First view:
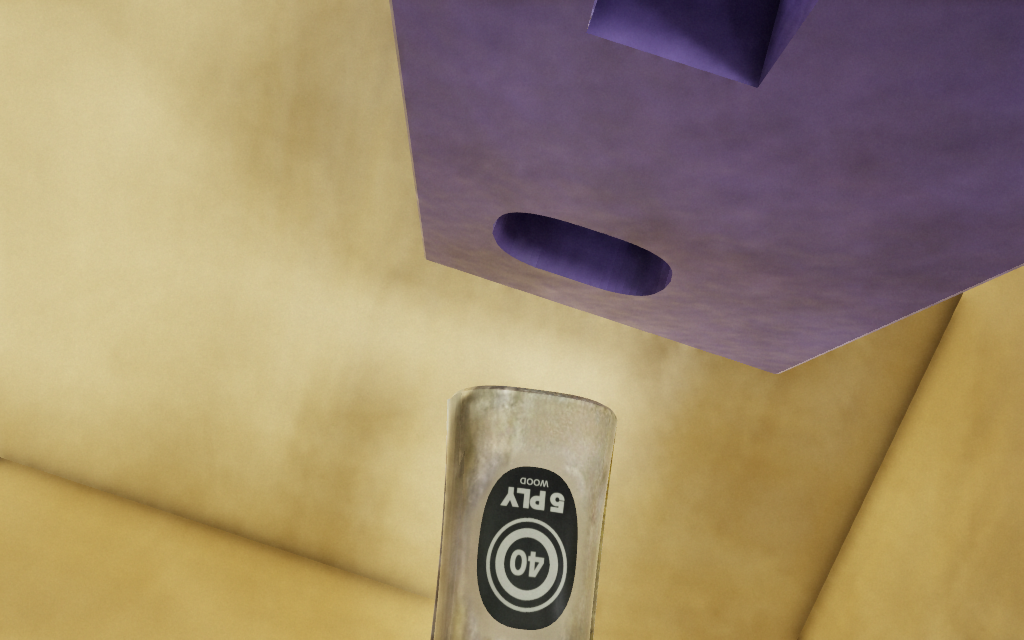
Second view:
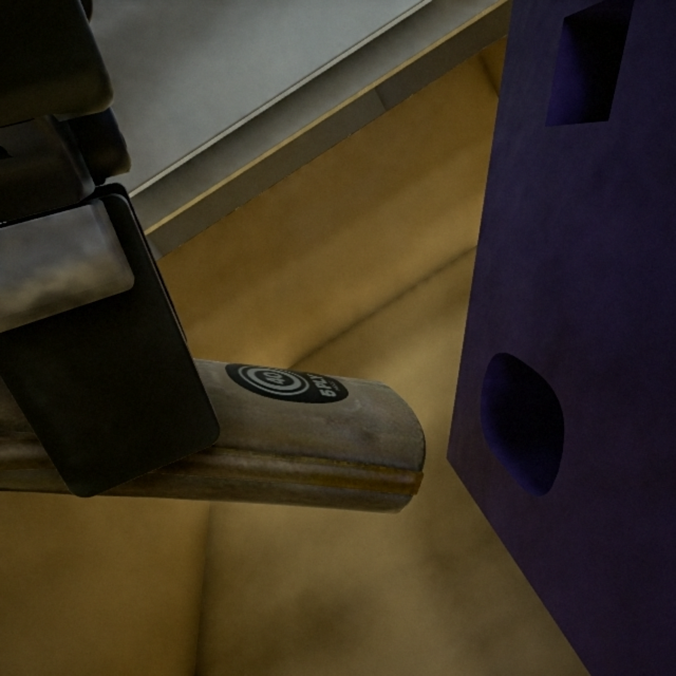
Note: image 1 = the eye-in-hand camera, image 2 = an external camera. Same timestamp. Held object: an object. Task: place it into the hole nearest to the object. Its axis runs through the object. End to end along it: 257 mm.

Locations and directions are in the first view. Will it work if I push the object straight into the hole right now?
Not yet. Tilt the object's back end 10 deg to the left and 15 deg further from the camera, pivoting on its leading end. Shift the object 5 mm nearer to the camera. Then guide it straight in.
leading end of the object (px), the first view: [531, 411]
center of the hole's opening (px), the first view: [580, 257]
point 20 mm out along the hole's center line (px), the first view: [551, 347]
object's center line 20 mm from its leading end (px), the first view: [520, 510]
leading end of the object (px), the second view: [387, 443]
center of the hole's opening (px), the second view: [516, 419]
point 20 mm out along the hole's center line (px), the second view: [438, 422]
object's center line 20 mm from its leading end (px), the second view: [309, 434]
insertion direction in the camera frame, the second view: [0.98, -0.01, 0.18]
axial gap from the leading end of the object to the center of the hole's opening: 32 mm
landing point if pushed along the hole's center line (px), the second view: [513, 437]
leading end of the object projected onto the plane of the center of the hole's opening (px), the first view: [577, 265]
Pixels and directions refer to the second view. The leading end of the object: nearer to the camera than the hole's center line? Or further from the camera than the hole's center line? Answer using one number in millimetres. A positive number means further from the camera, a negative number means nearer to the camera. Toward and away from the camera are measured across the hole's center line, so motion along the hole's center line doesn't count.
2
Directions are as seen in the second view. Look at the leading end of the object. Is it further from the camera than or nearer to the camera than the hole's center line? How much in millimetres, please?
further, 2 mm
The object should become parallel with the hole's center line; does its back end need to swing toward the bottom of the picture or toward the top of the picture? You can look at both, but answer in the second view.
down
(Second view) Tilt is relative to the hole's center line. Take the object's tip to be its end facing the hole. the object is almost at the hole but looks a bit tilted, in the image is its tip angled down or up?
its tip is angled down.
